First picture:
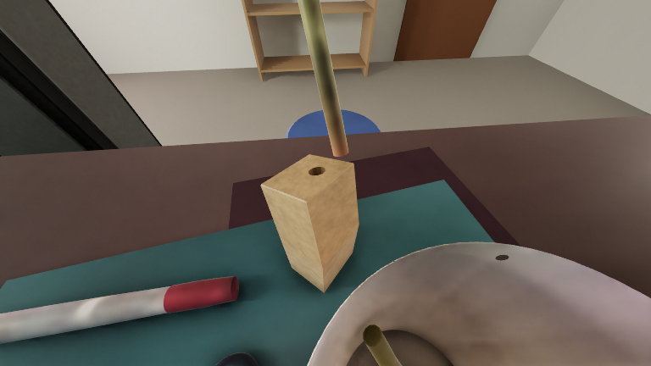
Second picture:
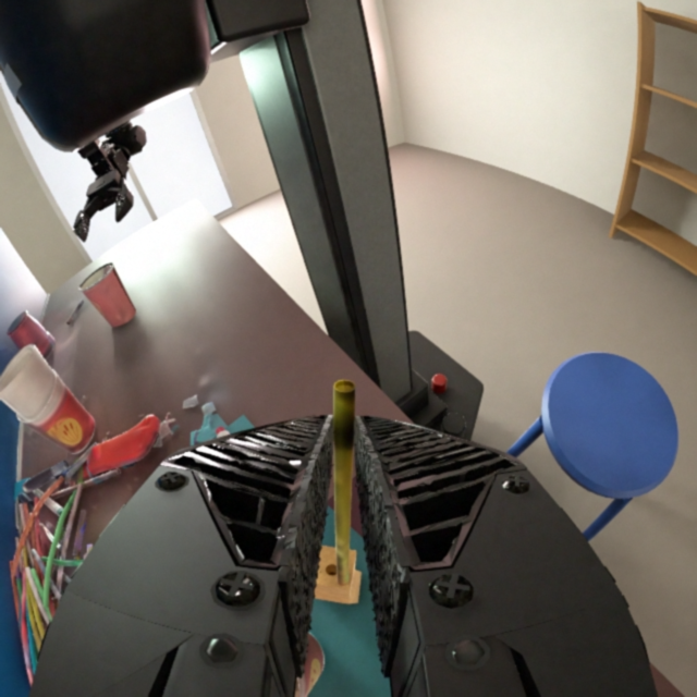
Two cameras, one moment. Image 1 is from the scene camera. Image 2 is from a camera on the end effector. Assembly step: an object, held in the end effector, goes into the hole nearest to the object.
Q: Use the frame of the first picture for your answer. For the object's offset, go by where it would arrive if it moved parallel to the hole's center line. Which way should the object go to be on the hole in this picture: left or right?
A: left
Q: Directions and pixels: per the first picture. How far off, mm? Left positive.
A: -10.4 mm
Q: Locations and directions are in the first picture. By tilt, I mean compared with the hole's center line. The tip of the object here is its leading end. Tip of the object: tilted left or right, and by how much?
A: Right by 5°
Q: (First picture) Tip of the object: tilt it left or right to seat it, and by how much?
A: Left by 5°
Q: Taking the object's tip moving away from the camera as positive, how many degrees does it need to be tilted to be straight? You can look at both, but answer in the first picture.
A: 3°
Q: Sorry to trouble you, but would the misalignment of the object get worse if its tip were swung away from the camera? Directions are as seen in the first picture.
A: No
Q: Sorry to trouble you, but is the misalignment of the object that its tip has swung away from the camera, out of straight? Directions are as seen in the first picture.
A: No
